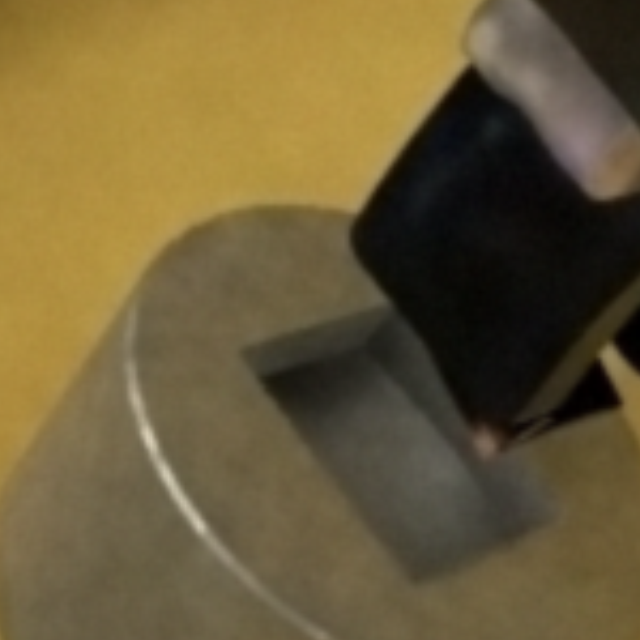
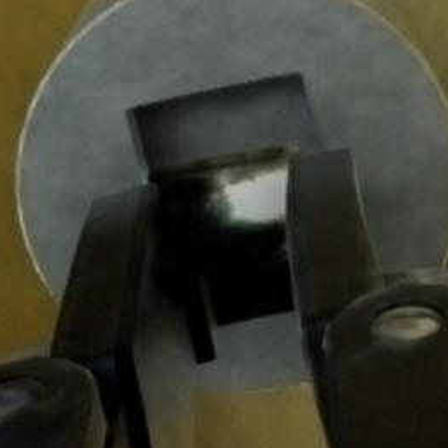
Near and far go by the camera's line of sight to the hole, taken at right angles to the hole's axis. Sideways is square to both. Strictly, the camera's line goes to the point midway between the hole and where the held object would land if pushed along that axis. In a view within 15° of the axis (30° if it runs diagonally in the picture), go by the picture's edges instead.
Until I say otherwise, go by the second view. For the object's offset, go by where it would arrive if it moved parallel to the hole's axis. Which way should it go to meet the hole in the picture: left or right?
Left
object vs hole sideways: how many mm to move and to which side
0.6 mm, left
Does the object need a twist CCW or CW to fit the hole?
It needs a 1.7° twist CCW.
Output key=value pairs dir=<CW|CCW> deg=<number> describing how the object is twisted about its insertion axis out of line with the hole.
dir=CW deg=1.7
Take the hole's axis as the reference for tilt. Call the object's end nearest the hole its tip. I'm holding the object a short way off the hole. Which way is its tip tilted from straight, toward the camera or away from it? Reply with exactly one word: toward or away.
toward
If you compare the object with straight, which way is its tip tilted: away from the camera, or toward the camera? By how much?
Toward the camera, 10.9 degrees
